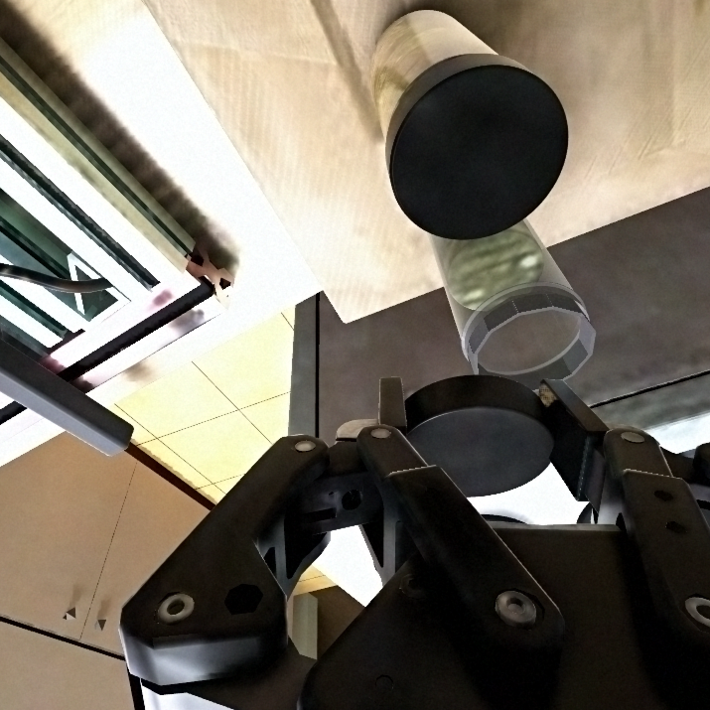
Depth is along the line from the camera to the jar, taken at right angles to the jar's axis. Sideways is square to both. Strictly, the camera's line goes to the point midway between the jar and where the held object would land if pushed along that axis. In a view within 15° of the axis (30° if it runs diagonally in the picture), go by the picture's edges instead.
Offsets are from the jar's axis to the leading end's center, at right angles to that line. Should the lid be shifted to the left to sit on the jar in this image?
No
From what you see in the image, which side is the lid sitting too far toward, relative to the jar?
The left
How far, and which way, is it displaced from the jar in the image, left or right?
29 mm left
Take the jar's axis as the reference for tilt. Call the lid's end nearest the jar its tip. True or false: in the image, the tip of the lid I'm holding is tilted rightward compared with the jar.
True
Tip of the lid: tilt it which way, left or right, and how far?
5° to the left
